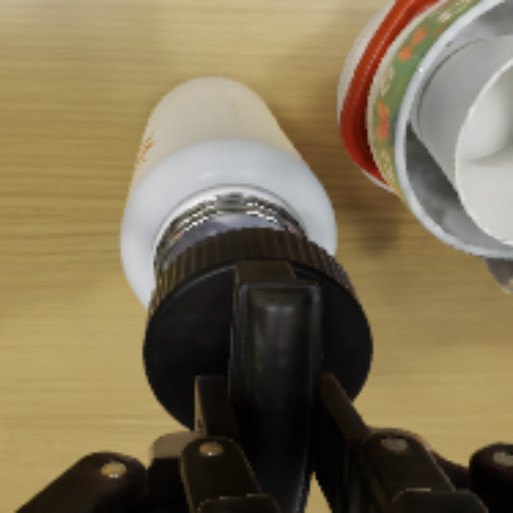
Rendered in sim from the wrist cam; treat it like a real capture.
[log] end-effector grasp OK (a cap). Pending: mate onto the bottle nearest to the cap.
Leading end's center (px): [250, 320]
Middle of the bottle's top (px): [235, 285]
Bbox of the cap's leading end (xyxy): [147, 225, 356, 402]
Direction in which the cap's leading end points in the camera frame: [0.05, -0.47, 0.88]
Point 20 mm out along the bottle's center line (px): [239, 309]
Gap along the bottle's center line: 29 mm
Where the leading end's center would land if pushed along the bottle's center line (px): [243, 284]
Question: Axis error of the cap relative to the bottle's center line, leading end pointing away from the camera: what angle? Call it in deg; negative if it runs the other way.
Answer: -4
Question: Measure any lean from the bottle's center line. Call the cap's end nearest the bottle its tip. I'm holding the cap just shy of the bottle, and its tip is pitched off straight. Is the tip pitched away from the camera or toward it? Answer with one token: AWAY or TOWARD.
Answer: TOWARD
